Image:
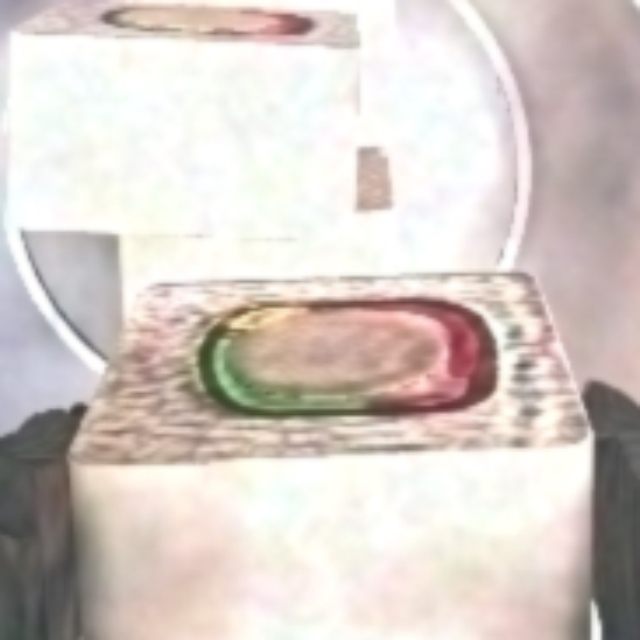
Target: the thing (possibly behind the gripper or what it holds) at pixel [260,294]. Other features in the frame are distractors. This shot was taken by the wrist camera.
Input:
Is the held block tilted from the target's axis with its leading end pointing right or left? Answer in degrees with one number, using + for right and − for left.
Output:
1
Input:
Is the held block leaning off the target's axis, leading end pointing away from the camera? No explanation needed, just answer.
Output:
no
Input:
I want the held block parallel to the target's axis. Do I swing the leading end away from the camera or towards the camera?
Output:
away
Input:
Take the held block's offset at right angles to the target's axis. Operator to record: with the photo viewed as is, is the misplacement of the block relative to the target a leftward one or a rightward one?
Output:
Rightward
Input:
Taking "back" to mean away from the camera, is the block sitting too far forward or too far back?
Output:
too far forward
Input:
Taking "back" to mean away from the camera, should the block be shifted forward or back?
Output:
back
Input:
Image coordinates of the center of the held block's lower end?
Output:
[342, 378]
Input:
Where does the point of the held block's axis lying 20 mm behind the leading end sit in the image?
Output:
[342, 479]
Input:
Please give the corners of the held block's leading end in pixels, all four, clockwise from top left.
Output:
[145, 281], [531, 269], [532, 472], [158, 484]
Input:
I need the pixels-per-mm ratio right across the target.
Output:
7.5
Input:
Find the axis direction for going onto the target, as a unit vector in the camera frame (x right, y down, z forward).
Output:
[-0.04, -0.15, 0.99]
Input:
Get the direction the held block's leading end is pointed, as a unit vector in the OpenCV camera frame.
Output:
[-0.01, -0.21, 0.98]
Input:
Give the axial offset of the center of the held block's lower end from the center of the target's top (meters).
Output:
0.0530
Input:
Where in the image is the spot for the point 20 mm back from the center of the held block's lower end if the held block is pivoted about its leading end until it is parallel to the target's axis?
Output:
[347, 464]
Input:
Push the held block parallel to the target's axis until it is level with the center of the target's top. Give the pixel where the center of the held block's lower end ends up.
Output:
[333, 236]
